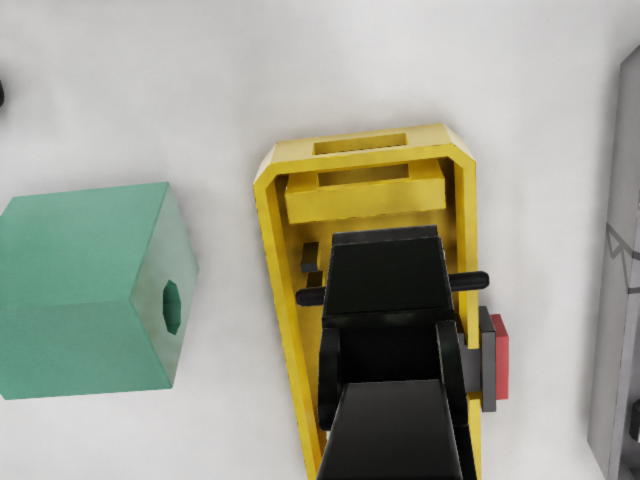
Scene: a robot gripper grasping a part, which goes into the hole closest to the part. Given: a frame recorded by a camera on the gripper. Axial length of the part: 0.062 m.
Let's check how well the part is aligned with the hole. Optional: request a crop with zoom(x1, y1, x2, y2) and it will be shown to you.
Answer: zoom(110, 160, 370, 420)
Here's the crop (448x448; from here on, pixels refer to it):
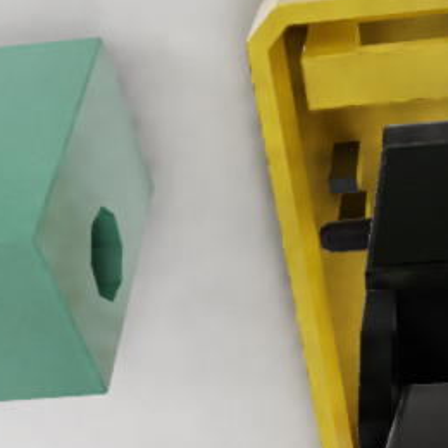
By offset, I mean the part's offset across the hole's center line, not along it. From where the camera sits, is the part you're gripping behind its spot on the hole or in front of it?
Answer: In front
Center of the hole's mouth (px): [107, 254]
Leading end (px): [320, 238]
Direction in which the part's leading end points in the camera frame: [-0.99, 0.11, 0.09]
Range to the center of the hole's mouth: 21.4 cm
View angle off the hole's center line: 71°
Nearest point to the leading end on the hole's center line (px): [322, 236]
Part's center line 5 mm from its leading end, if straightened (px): [346, 236]
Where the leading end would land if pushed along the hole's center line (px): [103, 255]
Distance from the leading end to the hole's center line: 2 mm
